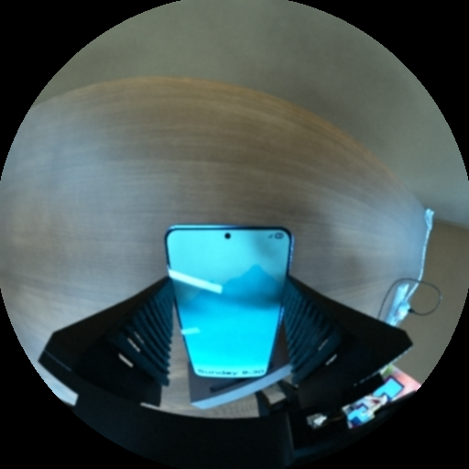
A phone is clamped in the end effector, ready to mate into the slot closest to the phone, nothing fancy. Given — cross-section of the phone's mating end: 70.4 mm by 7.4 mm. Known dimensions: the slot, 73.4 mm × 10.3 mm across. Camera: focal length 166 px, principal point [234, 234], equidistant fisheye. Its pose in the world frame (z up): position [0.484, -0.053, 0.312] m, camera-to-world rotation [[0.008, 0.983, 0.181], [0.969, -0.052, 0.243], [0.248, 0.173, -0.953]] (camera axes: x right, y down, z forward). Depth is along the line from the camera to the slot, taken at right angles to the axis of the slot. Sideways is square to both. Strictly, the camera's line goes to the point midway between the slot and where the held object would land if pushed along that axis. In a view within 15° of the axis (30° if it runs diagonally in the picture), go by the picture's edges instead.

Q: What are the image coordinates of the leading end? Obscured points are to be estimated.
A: [230, 374]
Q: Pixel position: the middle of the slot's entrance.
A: [240, 378]
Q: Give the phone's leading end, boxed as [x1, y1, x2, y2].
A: [198, 370, 262, 376]
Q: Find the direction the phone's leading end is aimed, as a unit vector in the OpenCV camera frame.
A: [-0.01, 0.97, 0.23]
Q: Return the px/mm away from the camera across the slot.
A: 0.8
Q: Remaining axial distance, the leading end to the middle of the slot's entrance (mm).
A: 13.7 mm
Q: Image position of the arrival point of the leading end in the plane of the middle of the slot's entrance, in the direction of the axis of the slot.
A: [236, 379]
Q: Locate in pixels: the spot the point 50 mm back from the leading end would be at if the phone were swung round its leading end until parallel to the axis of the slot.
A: [202, 352]
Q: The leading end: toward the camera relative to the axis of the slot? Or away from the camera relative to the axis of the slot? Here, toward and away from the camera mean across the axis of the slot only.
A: Away
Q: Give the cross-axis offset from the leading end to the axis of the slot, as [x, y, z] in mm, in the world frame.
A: [-2.0, 4.0, 1.3]
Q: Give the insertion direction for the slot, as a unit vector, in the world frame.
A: [0.90, 0.44, 0.00]
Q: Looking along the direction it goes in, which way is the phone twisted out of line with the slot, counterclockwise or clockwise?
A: It's twisted 13.8° clockwise out of line.
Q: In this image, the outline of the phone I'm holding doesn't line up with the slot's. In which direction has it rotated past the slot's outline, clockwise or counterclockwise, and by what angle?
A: Clockwise, 13.8°.
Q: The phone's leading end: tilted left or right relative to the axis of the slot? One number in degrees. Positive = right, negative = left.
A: -21.0
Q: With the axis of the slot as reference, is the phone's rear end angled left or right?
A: Right
